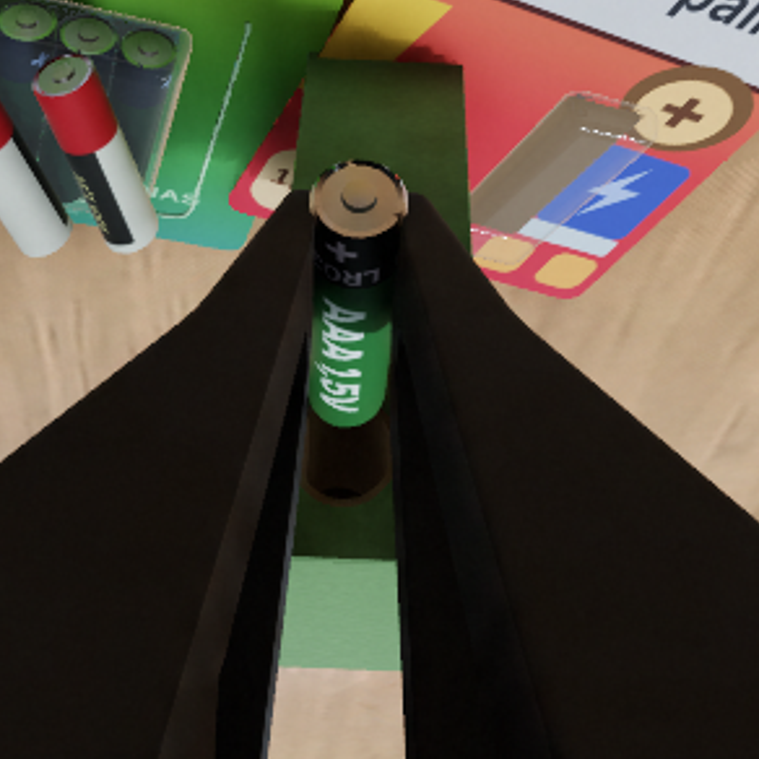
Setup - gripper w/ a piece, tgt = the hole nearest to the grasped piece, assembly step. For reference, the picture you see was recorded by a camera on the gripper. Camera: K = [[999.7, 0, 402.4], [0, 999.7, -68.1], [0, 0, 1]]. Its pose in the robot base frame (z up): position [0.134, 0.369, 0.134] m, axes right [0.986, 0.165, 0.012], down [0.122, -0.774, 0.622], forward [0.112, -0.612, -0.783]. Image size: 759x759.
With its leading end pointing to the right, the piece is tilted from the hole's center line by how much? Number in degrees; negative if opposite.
0
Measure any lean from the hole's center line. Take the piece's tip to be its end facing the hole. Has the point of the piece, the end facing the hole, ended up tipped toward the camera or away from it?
Away from it
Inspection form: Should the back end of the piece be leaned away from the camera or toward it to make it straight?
The back end should be leaned 2° away from the camera.
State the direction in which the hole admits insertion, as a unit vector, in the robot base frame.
[0.09, -1.00, 0.00]
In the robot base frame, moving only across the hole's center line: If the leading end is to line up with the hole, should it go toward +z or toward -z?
+z
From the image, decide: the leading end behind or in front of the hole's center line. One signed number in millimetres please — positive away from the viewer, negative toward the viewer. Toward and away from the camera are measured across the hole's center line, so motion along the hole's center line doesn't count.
6.4
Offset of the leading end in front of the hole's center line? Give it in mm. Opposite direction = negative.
-6.4
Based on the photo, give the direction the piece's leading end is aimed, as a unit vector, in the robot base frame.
[0.10, -0.99, -0.04]
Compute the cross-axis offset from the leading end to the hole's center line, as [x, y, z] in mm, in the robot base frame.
[0.0, 0.0, 6.4]
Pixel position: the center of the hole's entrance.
(344, 447)
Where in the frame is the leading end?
(346, 389)
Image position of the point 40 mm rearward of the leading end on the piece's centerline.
(357, 216)
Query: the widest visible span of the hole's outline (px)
99 px
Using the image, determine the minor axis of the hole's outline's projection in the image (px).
96 px
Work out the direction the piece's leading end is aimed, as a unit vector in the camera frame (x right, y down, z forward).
[-0.07, 0.76, 0.65]
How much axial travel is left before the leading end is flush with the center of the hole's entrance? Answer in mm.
2.5 mm
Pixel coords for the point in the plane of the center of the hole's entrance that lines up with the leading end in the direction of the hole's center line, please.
(345, 398)
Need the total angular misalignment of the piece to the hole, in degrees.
2 degrees
